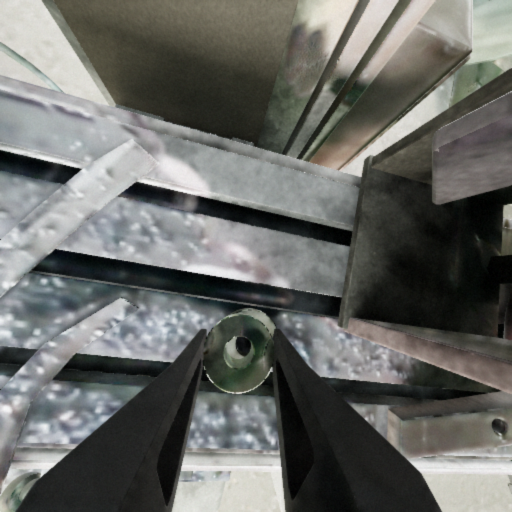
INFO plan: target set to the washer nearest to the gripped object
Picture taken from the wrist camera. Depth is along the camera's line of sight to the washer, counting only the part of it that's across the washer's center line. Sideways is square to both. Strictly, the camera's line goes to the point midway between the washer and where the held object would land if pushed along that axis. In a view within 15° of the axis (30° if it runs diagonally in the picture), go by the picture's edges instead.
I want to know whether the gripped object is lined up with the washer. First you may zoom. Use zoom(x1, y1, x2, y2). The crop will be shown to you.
zoom(190, 280, 320, 410)
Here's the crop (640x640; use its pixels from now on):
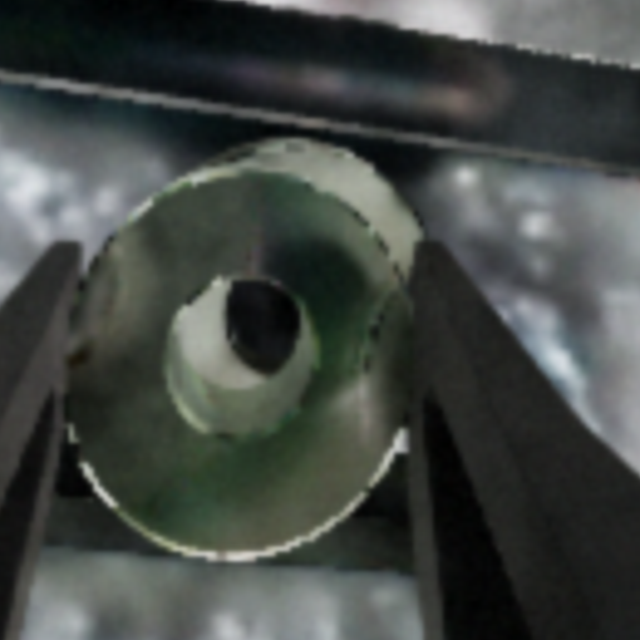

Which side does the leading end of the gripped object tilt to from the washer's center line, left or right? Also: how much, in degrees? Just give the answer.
right, 1.3°

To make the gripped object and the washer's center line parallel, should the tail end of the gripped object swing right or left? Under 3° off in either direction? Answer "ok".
ok

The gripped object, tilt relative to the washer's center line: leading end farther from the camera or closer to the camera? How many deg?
farther, 9.7°

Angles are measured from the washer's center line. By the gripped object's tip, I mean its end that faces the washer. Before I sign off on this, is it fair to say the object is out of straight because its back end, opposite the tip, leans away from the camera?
No

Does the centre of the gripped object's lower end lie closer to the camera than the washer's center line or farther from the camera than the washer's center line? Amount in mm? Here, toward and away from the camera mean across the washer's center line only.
closer, 4.5 mm

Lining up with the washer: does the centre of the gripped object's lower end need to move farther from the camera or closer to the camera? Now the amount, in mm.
farther, 4.5 mm

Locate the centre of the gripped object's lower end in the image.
(239, 321)

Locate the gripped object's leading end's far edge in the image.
(294, 478)

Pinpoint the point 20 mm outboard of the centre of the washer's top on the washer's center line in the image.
(311, 365)

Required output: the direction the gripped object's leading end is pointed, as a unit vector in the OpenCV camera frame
[-0.10, 0.25, 0.96]

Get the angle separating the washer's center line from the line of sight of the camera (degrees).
19.7°

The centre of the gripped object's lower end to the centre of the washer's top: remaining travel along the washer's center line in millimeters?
8.8 mm

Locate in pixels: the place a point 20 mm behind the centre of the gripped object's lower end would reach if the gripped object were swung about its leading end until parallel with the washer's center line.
(256, 382)

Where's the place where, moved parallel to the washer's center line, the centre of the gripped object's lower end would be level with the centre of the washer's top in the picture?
(233, 299)
